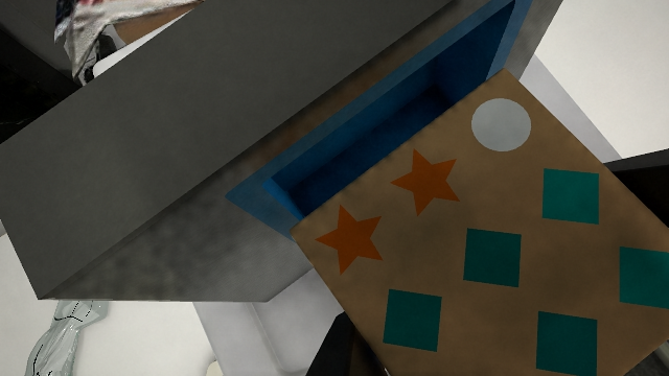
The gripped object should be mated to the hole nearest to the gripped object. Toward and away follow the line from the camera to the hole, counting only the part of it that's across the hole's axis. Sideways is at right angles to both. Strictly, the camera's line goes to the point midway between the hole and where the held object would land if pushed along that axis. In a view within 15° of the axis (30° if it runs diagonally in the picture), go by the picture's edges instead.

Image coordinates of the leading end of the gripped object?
[396, 180]

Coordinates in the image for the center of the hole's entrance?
[392, 145]

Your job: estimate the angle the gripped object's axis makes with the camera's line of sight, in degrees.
78°

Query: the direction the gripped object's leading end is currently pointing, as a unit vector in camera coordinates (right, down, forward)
[-0.58, -0.76, 0.28]

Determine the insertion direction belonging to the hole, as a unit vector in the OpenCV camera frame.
[-0.58, -0.76, 0.28]

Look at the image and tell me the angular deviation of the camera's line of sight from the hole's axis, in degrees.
74°

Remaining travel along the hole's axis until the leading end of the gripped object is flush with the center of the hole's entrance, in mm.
5.2 mm

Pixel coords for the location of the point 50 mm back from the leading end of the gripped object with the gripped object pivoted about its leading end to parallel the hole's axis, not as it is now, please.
[525, 339]

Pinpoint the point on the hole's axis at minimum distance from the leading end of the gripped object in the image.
[405, 161]

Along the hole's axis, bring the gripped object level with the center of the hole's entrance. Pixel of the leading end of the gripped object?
[384, 166]

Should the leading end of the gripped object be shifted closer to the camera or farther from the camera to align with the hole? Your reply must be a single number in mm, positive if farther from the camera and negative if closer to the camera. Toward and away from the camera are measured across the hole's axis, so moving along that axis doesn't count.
-11.1

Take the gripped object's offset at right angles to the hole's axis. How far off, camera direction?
11.1 mm too far from the camera.

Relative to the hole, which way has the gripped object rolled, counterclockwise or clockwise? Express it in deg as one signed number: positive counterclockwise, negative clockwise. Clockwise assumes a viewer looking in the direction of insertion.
0

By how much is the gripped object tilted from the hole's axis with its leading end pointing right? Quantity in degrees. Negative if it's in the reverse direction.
0

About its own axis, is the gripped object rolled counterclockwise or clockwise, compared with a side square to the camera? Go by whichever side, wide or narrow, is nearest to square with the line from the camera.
clockwise

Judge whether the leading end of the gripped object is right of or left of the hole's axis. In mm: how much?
left, 5.0 mm

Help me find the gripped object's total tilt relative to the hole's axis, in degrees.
0°
